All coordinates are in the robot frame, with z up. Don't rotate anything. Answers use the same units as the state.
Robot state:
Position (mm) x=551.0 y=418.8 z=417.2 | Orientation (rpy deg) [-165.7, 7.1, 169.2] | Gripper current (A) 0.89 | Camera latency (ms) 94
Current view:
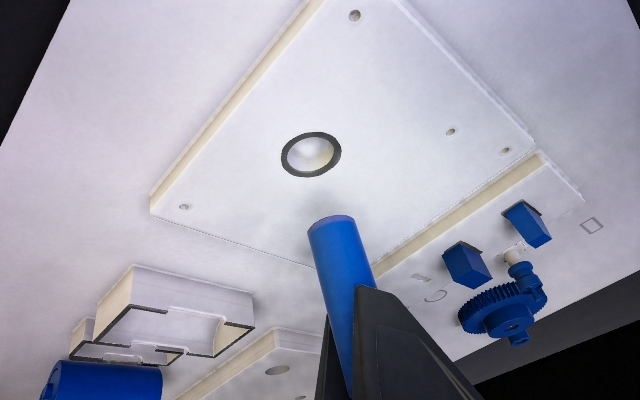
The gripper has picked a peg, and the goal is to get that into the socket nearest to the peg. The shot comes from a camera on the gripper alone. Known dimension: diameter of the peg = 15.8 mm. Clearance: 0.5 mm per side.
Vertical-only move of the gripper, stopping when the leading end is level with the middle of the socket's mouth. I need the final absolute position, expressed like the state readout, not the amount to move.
x=551.0 y=418.8 z=387.5
